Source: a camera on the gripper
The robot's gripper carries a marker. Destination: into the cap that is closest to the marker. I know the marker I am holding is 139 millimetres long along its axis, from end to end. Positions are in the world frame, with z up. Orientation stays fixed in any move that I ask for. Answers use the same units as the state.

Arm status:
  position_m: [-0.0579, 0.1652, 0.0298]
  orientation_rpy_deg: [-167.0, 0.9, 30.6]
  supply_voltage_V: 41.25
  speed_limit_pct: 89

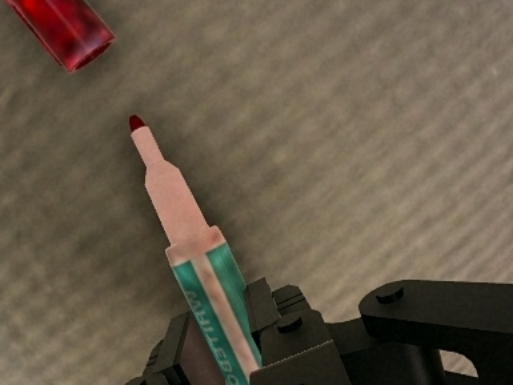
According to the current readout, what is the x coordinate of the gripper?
-0.0579 m
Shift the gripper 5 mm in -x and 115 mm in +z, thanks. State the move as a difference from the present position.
[-0.0050, 0.0000, 0.1150]
